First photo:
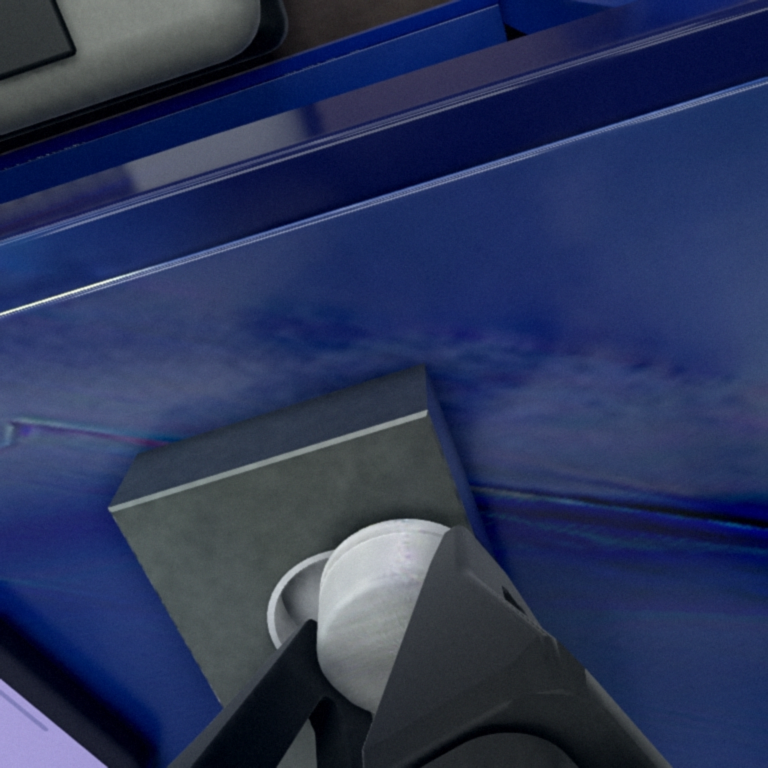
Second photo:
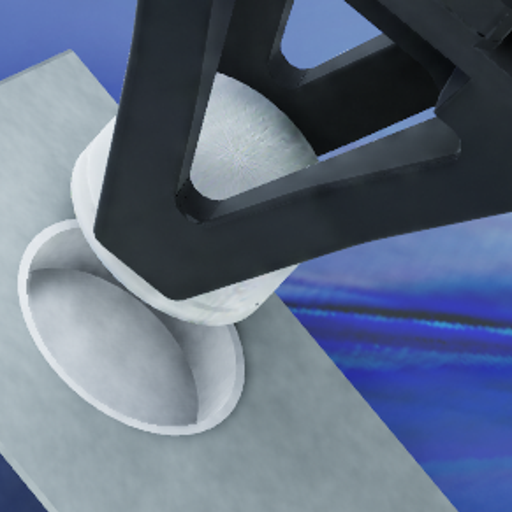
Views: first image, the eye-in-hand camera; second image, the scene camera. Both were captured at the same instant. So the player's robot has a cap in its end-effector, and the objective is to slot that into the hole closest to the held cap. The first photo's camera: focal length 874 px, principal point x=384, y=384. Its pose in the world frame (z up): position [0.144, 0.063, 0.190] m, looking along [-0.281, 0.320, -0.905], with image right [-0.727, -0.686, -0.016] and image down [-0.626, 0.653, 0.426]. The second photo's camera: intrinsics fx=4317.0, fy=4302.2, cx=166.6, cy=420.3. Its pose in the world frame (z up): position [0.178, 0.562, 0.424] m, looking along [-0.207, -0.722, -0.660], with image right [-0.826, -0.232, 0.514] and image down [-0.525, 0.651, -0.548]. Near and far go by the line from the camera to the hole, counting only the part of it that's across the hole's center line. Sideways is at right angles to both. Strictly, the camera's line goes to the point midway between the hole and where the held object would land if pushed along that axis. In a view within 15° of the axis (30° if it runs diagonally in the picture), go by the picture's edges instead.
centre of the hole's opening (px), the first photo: x=356, y=621
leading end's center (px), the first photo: x=405, y=590
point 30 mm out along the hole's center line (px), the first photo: x=348, y=747
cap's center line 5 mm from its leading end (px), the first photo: x=406, y=608
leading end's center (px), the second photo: x=171, y=228
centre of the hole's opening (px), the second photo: x=132, y=325
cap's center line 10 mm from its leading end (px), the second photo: x=212, y=184
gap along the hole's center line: 4.9 mm
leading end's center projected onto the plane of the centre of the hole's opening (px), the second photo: x=151, y=250
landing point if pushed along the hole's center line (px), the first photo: x=405, y=573
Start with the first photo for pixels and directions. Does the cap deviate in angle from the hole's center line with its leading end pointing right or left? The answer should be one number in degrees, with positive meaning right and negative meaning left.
-2
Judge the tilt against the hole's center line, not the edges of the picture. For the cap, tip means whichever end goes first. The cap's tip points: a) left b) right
a
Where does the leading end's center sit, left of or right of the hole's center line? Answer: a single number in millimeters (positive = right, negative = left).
9.0
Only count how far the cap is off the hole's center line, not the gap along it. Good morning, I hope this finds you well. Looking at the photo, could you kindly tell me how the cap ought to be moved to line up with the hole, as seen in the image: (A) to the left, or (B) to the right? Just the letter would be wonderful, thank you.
A
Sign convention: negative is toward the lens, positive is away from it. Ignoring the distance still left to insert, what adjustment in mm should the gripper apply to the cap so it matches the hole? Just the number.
11.7
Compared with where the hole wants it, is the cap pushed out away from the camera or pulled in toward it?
Pulled in
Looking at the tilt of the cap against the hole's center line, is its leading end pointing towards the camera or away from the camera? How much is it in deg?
0 degrees
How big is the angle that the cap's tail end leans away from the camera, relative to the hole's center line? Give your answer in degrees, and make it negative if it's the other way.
0
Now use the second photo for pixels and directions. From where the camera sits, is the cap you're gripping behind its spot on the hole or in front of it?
Behind
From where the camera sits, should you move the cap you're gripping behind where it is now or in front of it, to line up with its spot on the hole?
In front
